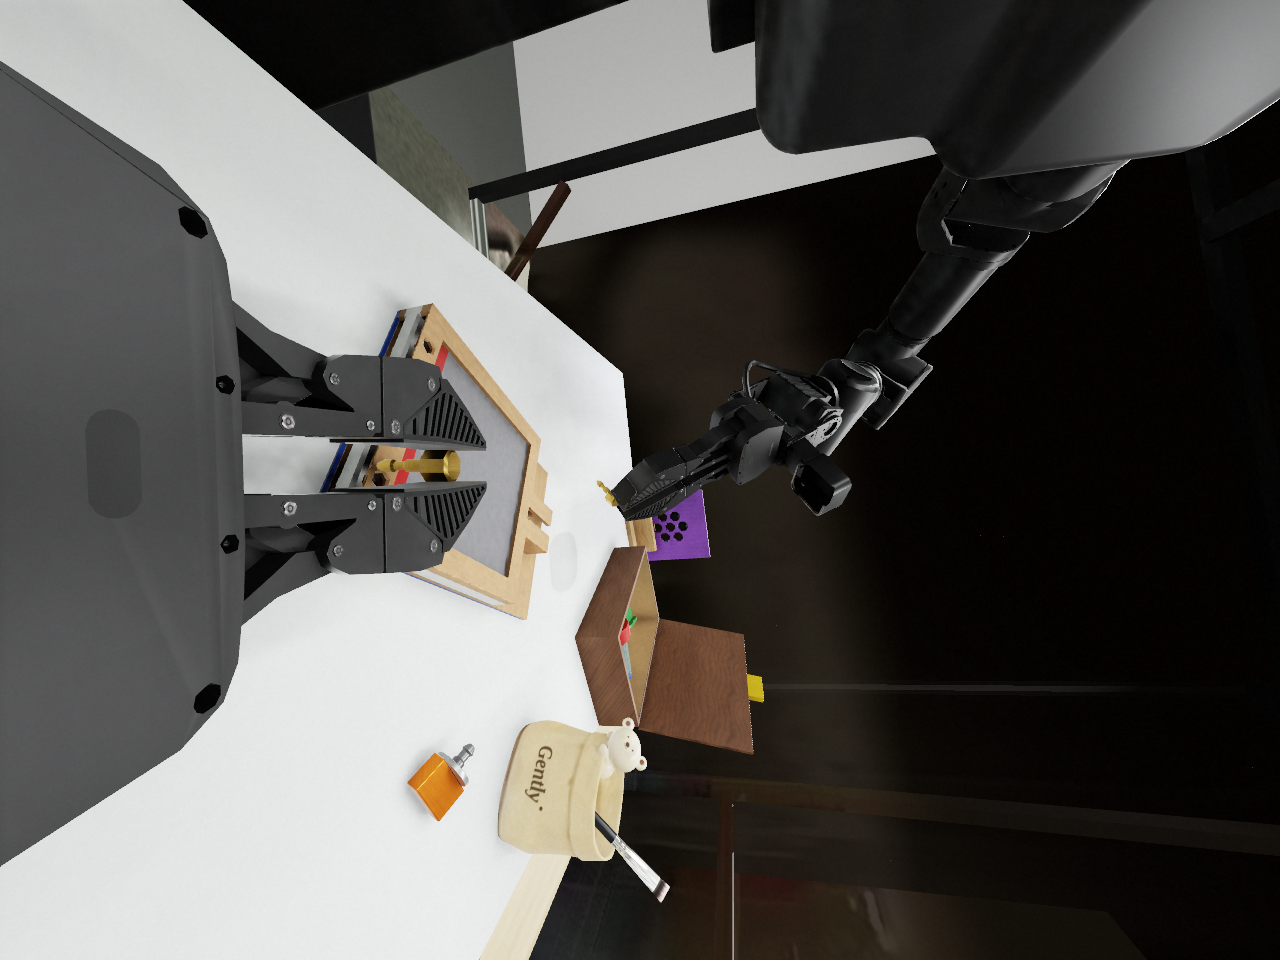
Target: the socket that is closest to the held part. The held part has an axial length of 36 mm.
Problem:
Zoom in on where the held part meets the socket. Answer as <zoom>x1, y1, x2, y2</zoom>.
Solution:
<zoom>340, 380, 460, 500</zoom>
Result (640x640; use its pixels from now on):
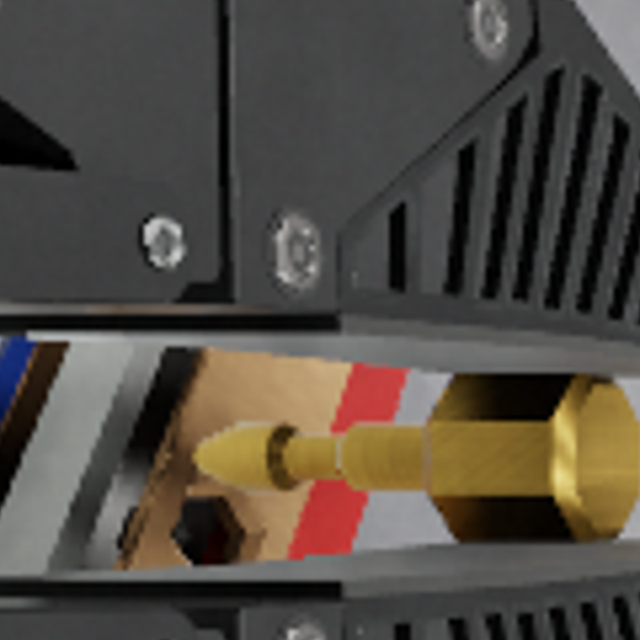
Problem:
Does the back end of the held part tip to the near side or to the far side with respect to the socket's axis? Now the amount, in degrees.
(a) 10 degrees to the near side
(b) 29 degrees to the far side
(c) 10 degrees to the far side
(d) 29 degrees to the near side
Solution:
c
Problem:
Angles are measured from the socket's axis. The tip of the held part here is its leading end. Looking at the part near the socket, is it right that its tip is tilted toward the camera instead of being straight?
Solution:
Yes
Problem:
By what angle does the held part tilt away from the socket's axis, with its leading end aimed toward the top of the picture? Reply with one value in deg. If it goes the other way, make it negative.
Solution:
7
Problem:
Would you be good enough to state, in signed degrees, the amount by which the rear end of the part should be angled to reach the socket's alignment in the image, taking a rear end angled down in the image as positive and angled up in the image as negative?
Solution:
-7°
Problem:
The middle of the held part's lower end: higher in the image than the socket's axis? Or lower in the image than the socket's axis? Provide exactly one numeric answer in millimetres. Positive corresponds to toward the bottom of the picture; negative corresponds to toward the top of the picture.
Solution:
-6.9
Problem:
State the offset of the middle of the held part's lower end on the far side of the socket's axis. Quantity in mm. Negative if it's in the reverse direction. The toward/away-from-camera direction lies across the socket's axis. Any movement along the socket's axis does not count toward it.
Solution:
-1.6
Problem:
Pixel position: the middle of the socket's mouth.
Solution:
[219, 534]
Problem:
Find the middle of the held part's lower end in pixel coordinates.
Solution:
[201, 457]
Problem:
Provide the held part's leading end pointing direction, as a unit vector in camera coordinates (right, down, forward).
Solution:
[-1.00, 0.00, 0.03]
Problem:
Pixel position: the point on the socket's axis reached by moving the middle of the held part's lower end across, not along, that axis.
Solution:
[229, 533]
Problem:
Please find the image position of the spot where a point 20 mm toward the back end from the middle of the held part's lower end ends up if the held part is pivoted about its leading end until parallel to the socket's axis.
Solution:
[395, 433]
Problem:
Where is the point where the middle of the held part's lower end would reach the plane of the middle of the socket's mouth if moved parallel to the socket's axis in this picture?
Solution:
[191, 458]
